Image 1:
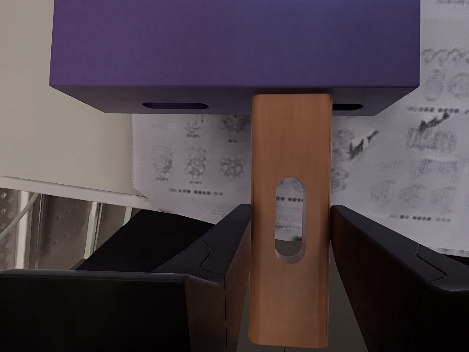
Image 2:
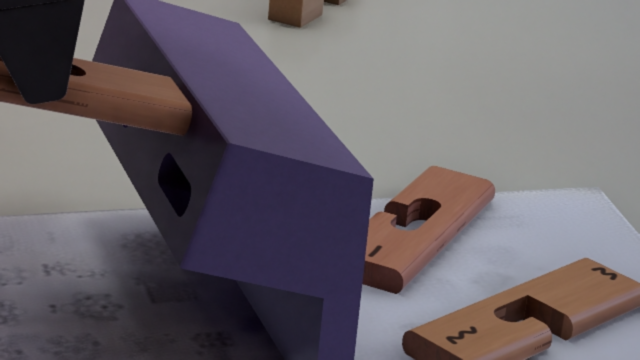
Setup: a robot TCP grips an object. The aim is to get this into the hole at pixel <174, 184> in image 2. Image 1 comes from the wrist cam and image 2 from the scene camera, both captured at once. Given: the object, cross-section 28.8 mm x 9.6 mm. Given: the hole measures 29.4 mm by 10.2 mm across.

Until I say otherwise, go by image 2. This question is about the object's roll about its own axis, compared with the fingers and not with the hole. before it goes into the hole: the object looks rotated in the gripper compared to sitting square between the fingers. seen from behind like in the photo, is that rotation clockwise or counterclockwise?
counterclockwise
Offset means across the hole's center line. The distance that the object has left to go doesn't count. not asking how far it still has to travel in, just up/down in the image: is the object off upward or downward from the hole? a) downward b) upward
b
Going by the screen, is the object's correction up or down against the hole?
The correction is down on the screen.
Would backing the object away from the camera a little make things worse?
Yes
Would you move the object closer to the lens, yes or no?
Yes
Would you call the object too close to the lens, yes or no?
No
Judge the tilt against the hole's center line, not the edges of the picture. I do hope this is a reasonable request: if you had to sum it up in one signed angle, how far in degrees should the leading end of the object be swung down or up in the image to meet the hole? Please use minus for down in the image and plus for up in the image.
-3°
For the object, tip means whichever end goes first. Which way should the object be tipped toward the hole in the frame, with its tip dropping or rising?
dropping
